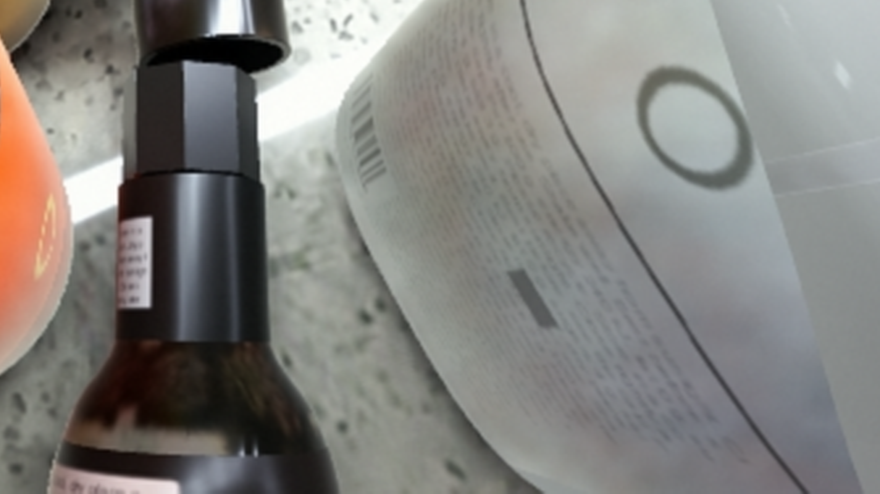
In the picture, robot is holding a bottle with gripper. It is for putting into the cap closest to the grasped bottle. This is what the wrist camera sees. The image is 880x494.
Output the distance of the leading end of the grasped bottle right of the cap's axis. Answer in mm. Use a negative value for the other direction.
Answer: -6.0
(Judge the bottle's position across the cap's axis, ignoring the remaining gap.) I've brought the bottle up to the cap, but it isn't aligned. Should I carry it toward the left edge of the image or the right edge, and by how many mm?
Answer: The right edge, 6.0 mm
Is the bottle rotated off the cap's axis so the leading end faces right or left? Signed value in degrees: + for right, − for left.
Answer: 4.7
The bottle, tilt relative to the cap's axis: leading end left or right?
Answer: Right
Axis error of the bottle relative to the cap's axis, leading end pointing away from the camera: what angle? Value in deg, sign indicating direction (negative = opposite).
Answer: 1.9
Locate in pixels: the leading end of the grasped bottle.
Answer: (188, 81)
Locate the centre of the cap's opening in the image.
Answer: (214, 60)
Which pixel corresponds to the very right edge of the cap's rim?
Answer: (283, 53)
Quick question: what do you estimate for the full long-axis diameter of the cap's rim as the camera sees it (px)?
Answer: 137
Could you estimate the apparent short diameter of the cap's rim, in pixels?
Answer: 38
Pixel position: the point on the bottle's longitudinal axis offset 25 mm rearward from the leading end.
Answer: (190, 199)
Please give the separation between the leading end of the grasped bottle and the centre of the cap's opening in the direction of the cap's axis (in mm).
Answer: 4.7
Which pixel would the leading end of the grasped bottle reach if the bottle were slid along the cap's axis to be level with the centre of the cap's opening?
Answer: (186, 60)
